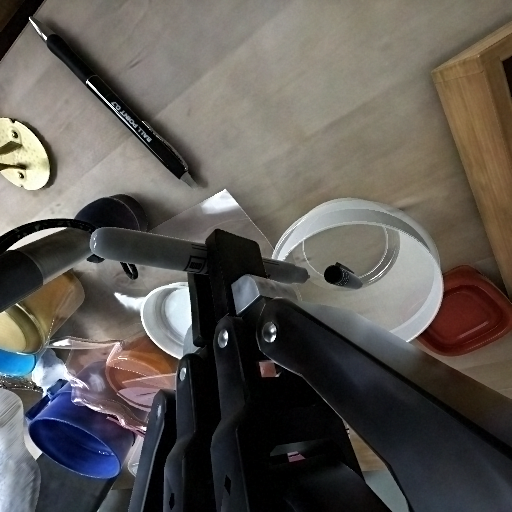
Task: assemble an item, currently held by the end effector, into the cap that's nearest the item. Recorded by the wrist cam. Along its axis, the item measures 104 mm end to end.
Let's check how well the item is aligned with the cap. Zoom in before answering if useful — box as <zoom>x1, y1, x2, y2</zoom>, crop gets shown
<zoom>250, 230, 360, 340</zoom>
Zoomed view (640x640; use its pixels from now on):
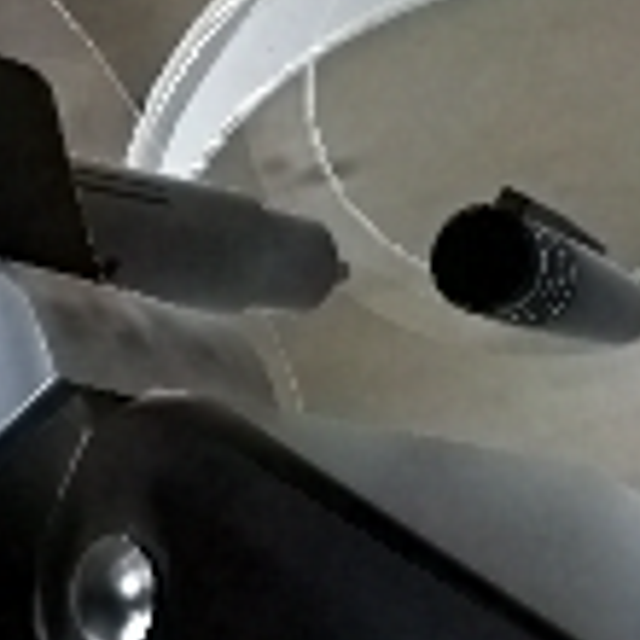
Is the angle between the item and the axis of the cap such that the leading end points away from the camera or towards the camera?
towards
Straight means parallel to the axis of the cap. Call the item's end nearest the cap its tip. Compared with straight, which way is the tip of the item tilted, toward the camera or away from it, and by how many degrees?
Toward the camera, 9°
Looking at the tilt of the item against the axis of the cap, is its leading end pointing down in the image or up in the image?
up
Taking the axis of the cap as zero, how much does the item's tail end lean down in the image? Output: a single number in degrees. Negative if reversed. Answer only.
5
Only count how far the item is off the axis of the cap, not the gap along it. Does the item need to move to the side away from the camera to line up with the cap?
Yes
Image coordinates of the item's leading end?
(345, 272)
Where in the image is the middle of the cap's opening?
(481, 258)
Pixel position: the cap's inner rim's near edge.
(526, 273)
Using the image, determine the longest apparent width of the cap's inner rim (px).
98
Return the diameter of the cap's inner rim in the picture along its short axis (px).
92
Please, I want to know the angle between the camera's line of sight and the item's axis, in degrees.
37
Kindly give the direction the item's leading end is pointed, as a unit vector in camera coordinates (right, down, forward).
[0.74, 0.15, 0.65]
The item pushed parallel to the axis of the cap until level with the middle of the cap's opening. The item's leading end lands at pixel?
(487, 317)
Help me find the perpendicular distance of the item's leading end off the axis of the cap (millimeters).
6.7
